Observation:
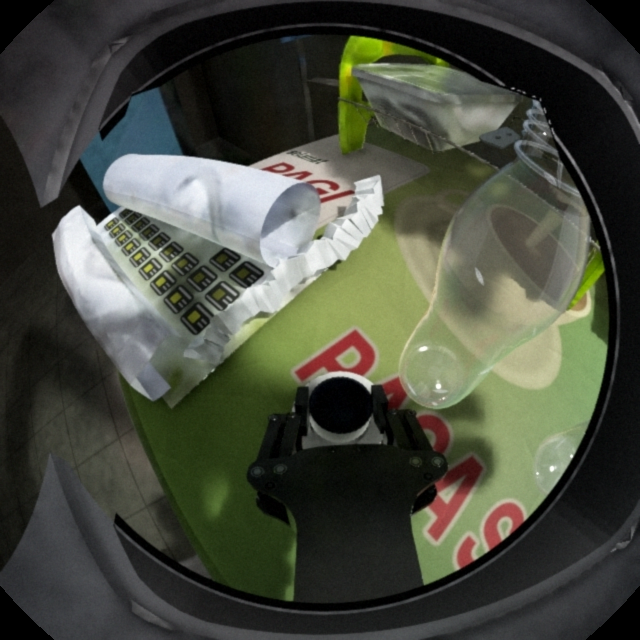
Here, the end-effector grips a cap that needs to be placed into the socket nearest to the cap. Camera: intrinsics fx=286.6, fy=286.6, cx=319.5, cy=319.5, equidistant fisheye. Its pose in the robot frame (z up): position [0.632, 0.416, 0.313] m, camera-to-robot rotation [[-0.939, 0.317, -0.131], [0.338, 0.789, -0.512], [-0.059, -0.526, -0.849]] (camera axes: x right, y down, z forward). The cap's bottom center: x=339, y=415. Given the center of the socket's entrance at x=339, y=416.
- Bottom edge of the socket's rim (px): x=340, y=447
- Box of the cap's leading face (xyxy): [310, 390, 368, 443]
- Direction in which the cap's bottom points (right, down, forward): [0.01, 0.68, 0.74]
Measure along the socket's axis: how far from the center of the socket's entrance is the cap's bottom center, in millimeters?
Can't tell exactly from nearly end-on: probably 0 to 19 mm. A side view would help.
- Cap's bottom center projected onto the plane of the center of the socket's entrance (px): x=339, y=417
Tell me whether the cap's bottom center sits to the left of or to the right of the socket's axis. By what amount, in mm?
0.3 mm left
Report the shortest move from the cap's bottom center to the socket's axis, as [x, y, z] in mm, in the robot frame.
[-0.5, -0.7, 0.0]
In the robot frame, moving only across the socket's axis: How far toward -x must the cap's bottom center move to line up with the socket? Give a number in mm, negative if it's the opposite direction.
+0.5
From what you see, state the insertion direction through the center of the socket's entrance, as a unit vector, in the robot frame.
[0.00, 0.00, -1.00]
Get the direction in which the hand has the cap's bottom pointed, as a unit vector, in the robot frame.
[0.11, 0.16, -0.98]
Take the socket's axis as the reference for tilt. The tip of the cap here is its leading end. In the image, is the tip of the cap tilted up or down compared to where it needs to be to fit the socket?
down
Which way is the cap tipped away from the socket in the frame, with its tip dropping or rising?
dropping
